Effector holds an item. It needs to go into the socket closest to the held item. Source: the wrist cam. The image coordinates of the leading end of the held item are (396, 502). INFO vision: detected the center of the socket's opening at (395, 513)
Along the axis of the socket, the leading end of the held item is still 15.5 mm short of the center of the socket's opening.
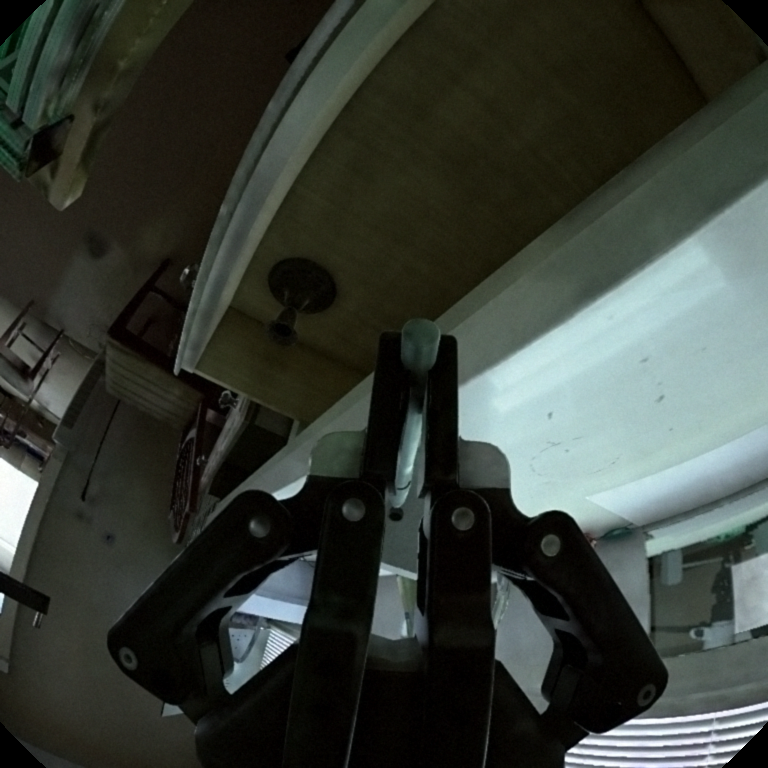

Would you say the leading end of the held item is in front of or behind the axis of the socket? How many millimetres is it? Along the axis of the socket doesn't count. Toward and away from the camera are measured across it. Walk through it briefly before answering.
Leading end at (396, 502), socket at (395, 513)
Gap along the axis ≈ 15.5 mm
Pushed straight in, it lands at (395, 509)
Its miss has a component of 4.1 px away from the viewer
Scale that way ≈ 1.45 px/mm
Offset = 4.1 / 1.45 = 2.8 mm
Answer: 2.8 mm behind
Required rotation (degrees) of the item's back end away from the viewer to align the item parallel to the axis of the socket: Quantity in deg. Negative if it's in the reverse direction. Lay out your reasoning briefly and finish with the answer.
If it were straight, the item would be seen about 17° from end-on
It's seen about 13° from end-on
Its back end leans 17 - 13 = 4° toward the viewer, so its leading end points away from the viewer
Answer: 4
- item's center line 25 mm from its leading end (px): (398, 492)
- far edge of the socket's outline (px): (397, 506)
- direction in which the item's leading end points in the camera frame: [0.00, 0.53, 0.85]
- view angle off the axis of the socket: 15°
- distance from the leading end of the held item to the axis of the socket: 2.9 mm
